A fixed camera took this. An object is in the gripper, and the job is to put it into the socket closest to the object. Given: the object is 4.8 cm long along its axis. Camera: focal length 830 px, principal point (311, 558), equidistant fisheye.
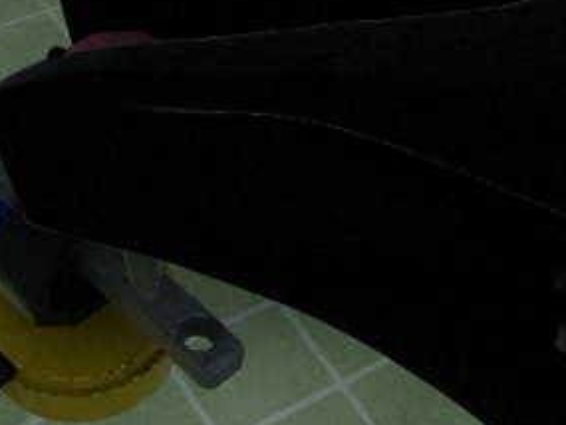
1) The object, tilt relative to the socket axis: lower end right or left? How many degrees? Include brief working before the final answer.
Lower end at (149, 295)
10 mm back along its center line: (142, 258)
If it were straight, that would be at (150, 259)
The difference has a component of 8.1 px left
At about 6.46 px/mm, that's 8.1 / 6.46 = 1.3 mm
Its tail end leans asin(1.3 / 10) = 7° that way, so its lower end points right
So: 7° right
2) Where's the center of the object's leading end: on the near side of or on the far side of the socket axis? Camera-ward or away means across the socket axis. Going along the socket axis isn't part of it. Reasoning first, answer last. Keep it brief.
Lower end at (149, 295), socket at (199, 332)
Gap along the axis ≈ 9.1 mm
Pushed straight in, it lands at (148, 325)
Its miss has a component of 4.3 px to the far side
Scale that way ≈ 4.79 px/mm
Offset = 4.3 / 4.79 = 0.9 mm
So: Far side
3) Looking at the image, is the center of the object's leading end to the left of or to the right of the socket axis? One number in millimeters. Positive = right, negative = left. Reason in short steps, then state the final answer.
Lower end at (149, 295), socket at (199, 332)
Gap along the axis ≈ 9.1 mm
Pushed straight in, it lands at (148, 325)
Its miss has a component of 51.1 px left
Scale that way ≈ 5.74 px/mm
Offset = 51.1 / 5.74 = 8.9 mm
So: -8.9
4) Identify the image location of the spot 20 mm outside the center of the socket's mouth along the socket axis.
(208, 263)
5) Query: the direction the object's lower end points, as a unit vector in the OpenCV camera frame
[-0.05, 0.32, 0.95]
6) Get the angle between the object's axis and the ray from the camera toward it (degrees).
37
